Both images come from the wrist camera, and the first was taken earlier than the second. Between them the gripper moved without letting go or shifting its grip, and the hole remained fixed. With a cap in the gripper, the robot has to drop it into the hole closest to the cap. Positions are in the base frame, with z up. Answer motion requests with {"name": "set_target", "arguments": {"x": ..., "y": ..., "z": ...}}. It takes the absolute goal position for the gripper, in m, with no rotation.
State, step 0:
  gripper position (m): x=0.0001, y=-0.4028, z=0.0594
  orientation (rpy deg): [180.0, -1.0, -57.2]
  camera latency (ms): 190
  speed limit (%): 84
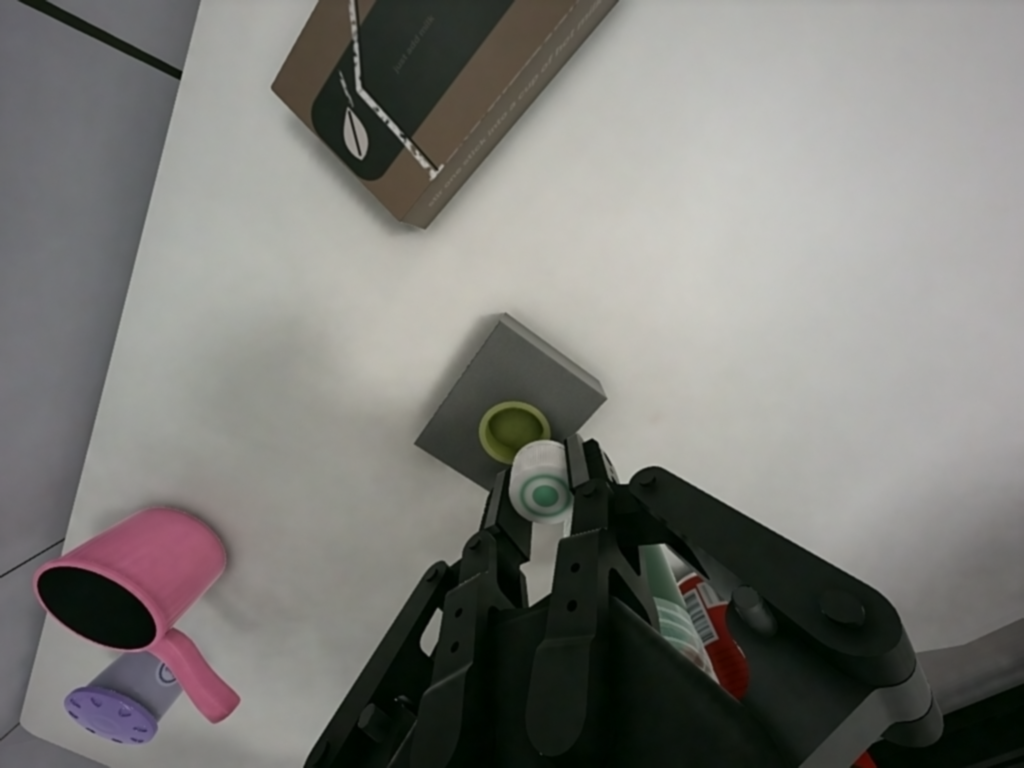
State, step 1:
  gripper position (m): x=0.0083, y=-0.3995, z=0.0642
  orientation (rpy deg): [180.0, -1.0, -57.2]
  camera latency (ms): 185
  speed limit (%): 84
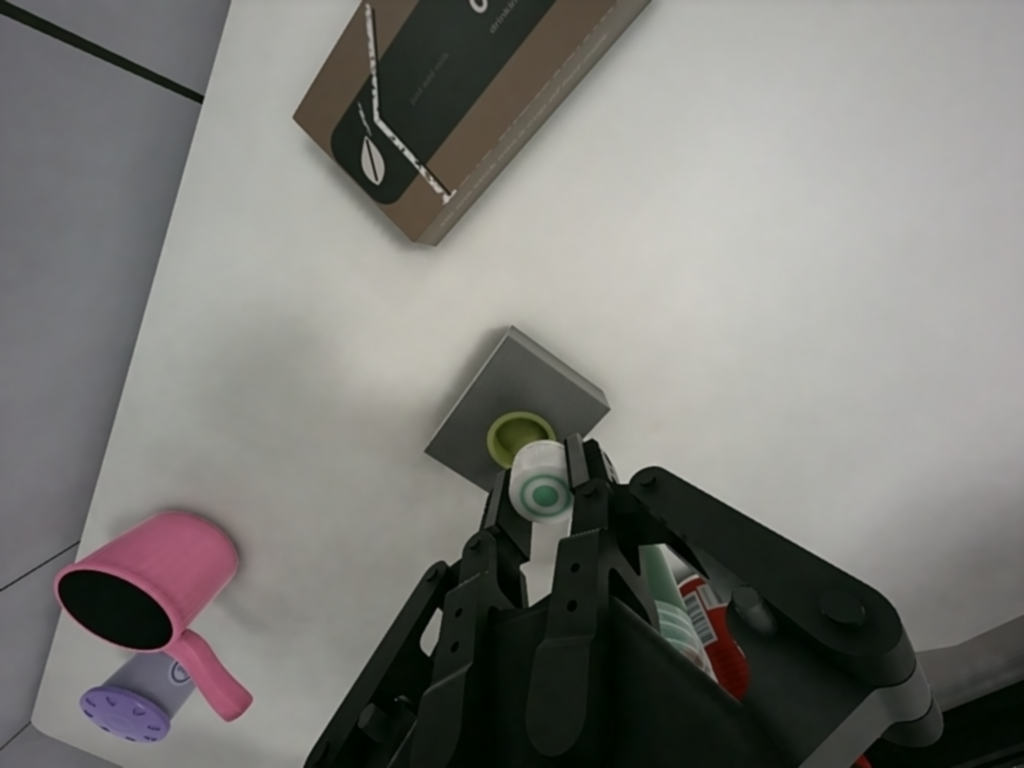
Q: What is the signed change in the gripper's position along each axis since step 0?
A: x=0.0082, y=0.0033, z=0.0048

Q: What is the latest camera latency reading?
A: 185 ms
